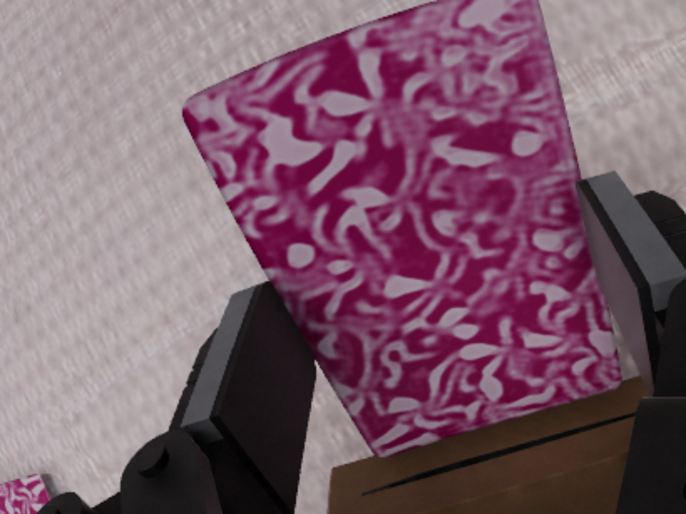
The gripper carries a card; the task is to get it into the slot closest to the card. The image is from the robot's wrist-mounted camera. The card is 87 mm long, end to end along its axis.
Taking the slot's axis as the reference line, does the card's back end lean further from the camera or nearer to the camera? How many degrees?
Nearer, 6 degrees
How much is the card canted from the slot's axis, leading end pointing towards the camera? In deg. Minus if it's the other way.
-6
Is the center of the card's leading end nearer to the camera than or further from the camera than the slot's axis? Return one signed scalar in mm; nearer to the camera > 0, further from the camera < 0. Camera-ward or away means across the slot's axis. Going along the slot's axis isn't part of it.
-2.4
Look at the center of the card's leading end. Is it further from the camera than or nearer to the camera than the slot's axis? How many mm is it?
Further, 2.4 mm
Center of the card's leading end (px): (498, 423)
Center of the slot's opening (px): (509, 450)
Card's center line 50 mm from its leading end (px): (421, 233)
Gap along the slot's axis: 6.3 mm
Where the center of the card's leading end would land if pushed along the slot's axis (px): (506, 443)
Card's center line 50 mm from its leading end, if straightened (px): (420, 221)
